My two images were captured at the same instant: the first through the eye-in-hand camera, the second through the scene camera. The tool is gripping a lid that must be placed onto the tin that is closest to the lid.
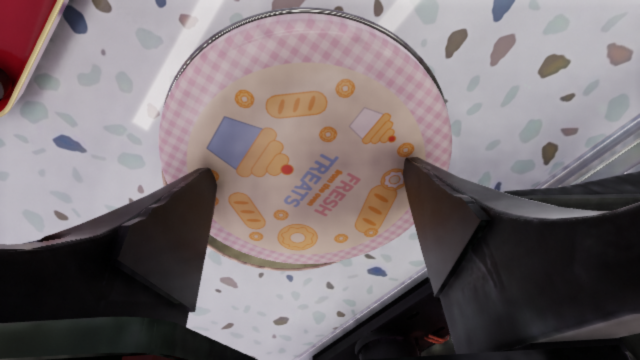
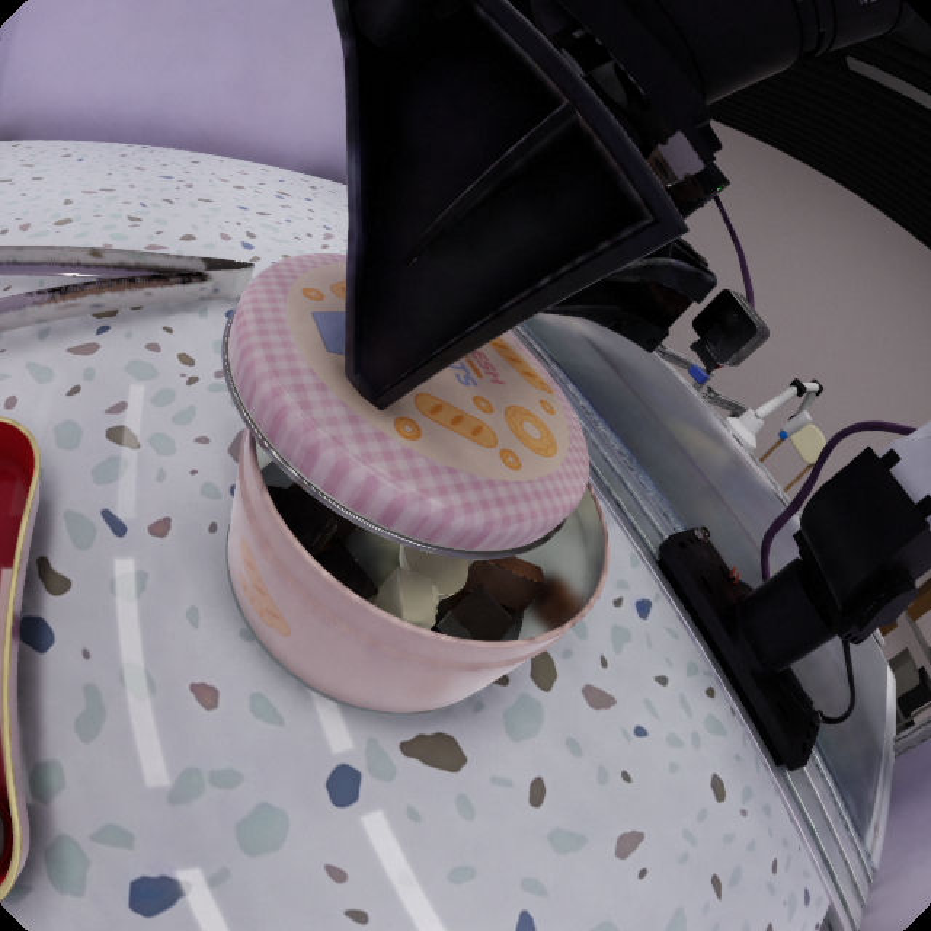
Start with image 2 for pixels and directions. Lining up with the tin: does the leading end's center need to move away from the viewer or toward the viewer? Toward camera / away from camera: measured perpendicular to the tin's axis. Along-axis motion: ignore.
Toward
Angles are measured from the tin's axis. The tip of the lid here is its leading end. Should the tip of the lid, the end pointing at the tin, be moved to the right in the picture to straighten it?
Yes
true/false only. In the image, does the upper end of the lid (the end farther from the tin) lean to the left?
false
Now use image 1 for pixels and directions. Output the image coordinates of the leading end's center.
(307, 159)
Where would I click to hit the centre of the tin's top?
(285, 190)
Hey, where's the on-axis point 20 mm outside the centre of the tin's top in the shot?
(282, 213)
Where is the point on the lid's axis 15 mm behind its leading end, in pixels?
(307, 177)
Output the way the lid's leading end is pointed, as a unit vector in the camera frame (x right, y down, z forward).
[-0.03, -0.62, 0.78]
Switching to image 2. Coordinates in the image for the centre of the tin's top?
(453, 456)
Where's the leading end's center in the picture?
(419, 384)
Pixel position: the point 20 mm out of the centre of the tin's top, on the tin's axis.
(483, 412)
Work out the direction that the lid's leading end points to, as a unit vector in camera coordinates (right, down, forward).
[-0.53, 0.62, 0.58]
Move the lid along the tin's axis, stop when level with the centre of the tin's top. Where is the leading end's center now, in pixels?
(410, 401)
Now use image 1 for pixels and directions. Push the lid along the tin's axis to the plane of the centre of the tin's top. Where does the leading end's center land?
(307, 151)
